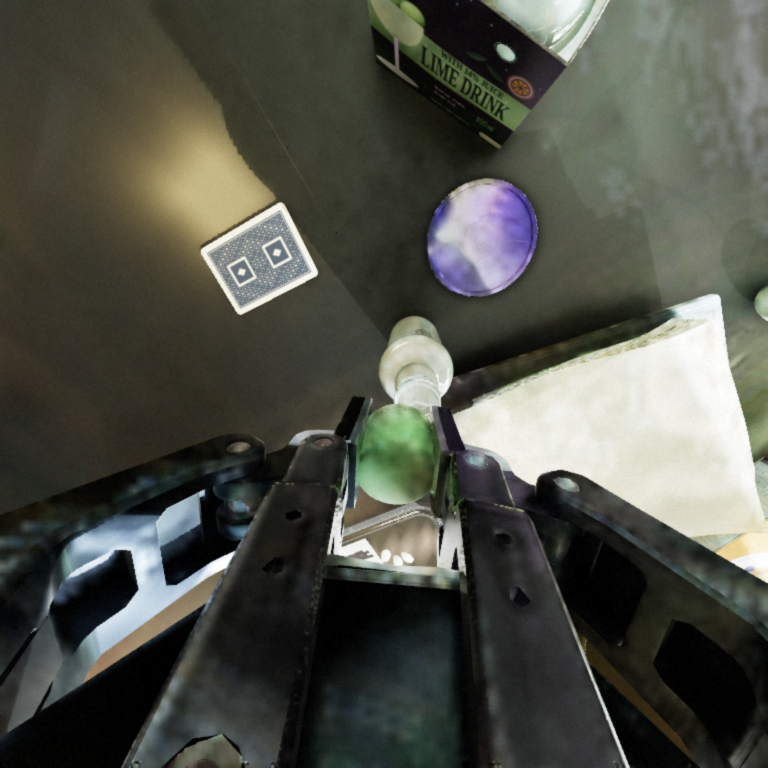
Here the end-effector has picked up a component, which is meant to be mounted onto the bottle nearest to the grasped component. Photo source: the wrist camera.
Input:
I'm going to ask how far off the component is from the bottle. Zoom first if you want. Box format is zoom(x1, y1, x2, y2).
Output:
zoom(320, 330, 490, 500)
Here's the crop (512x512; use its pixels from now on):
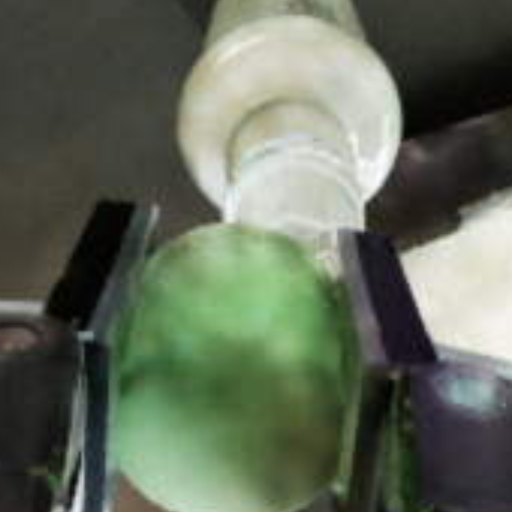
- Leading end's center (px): (236, 310)
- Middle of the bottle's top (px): (296, 273)
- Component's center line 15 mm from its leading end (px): (229, 390)
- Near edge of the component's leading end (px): (234, 221)
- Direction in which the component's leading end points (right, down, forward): [0.09, -0.44, 0.89]
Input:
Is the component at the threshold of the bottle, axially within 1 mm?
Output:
No
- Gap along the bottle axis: 27.3 mm
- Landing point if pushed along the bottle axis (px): (242, 216)
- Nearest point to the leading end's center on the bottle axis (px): (301, 377)
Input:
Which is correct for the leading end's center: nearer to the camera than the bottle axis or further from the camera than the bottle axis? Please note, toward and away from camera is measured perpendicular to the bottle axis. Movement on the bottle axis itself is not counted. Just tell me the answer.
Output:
Nearer
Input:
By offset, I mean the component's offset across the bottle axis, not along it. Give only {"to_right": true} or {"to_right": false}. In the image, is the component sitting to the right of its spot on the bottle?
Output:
{"to_right": false}
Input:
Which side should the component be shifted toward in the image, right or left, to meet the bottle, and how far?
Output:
Right, 8.1 mm
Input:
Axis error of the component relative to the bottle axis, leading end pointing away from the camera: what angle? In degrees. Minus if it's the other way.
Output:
-4
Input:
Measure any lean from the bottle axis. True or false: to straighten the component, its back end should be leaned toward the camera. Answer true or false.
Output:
true
